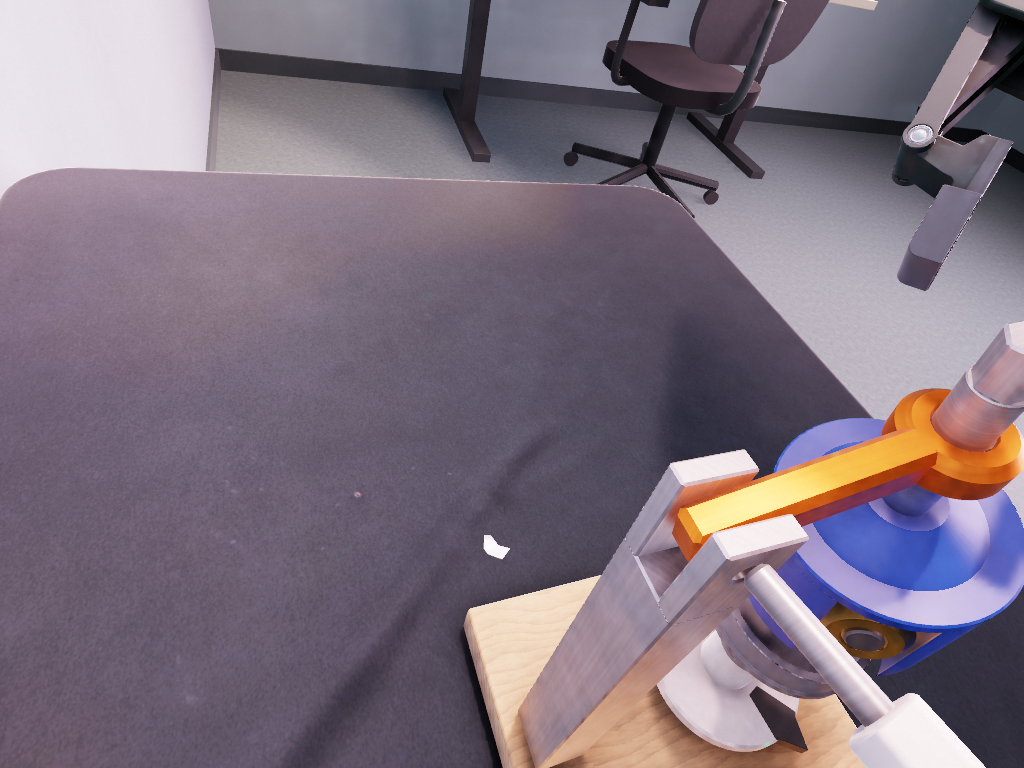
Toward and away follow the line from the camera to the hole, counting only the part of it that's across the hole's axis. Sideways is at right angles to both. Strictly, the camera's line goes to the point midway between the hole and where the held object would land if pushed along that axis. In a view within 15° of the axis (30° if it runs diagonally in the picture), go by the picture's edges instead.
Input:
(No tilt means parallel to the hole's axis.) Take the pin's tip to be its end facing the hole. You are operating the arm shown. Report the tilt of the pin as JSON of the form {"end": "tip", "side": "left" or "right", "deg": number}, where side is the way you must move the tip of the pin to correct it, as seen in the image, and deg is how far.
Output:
{"end": "tip", "side": "right", "deg": 10}
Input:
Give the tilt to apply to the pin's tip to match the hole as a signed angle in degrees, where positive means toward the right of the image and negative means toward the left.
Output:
+10°
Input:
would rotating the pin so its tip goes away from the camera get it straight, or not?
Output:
yes
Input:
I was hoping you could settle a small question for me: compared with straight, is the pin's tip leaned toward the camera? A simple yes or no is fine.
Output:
Yes
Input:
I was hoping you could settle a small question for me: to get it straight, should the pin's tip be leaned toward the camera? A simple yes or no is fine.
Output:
No
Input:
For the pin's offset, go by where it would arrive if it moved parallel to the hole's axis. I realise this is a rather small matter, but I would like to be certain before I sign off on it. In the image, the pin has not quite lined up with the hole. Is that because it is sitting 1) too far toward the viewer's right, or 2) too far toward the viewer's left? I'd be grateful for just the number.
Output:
1
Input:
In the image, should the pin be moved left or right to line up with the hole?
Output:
Left
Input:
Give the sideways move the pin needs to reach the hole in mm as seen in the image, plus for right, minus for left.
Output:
-1.3 mm
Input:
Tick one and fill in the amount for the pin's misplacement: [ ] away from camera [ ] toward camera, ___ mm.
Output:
Toward camera, 6.7 mm
